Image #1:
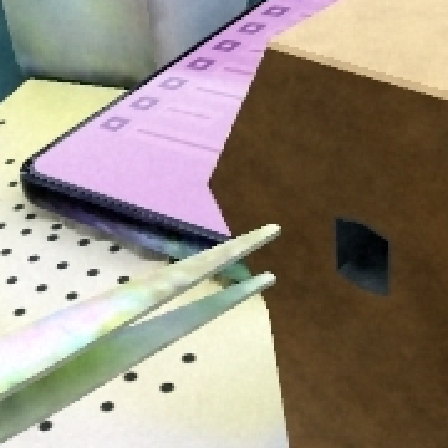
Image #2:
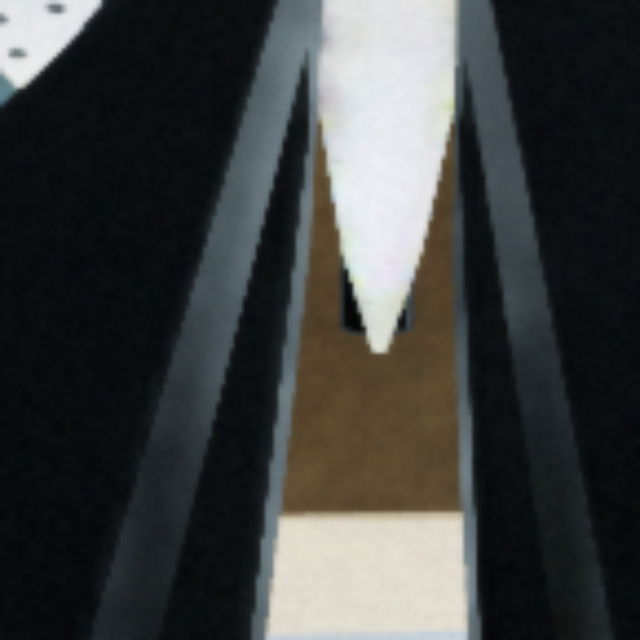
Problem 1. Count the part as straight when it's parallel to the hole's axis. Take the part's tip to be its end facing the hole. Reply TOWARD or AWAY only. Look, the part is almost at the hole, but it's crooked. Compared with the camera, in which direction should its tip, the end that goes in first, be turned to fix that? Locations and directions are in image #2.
TOWARD
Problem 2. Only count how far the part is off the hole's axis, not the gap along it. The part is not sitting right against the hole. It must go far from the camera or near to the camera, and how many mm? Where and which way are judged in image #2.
Far from the camera, by 7.6 mm.
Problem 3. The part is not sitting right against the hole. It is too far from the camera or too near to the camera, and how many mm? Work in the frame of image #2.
Too near to the camera, by 7.6 mm.
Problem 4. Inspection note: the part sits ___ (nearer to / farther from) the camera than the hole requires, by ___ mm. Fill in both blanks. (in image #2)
Nearer to, 7.6 mm
